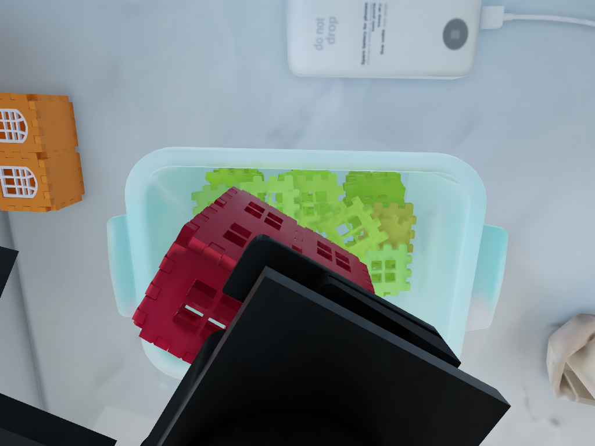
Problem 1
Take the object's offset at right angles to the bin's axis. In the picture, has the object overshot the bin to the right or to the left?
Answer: It has overshot to the left.

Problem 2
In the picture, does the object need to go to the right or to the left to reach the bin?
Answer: It needs to go to the right.

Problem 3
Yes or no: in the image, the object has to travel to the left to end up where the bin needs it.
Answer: No

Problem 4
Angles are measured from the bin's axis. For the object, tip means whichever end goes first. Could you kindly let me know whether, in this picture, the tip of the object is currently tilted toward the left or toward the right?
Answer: The tip is tilted toward the right.

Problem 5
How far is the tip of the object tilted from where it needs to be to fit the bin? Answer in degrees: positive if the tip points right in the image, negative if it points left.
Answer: +2°

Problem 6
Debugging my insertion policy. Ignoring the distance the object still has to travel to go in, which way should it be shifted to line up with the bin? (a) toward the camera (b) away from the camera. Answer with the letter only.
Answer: b

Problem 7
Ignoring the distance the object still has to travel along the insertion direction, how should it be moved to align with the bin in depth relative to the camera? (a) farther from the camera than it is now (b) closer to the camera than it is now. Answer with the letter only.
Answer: a
